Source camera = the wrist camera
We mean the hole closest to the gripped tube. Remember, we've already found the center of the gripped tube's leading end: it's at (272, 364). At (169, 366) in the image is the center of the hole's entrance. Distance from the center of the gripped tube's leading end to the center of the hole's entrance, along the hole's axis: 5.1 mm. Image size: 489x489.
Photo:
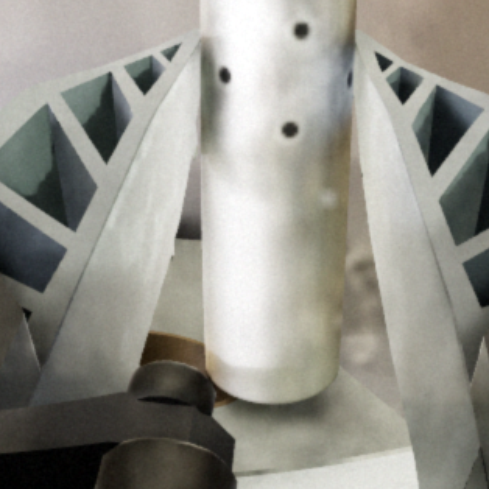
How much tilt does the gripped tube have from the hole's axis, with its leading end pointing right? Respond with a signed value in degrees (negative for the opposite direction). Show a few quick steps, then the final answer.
Leading end at (272, 364)
50 mm back along its center line: (276, 107)
If it were straight, that would be at (338, 100)
The difference has a component of 60.7 px left
At about 6.33 px/mm, that's 60.7 / 6.33 = 9.6 mm
Its tail end leans asin(9.6 / 50) = 11° that way, so its leading end points right
Final answer: 11
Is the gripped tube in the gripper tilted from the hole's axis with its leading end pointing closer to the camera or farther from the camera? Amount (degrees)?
12° farther
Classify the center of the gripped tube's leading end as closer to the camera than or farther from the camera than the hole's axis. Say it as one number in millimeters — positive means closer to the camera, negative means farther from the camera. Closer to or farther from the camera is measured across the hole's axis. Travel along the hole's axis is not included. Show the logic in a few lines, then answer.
Leading end at (272, 364), hole at (169, 366)
Gap along the axis ≈ 5.1 mm
Pushed straight in, it lands at (266, 387)
Its miss has a component of 2.1 px farther from the camera
Scale that way ≈ 2.58 px/mm
Offset = 2.1 / 2.58 = 0.8 mm
Final answer: -0.8
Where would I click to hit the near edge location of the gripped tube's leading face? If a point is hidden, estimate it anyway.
(269, 405)
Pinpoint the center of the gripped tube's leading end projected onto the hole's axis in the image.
(174, 343)
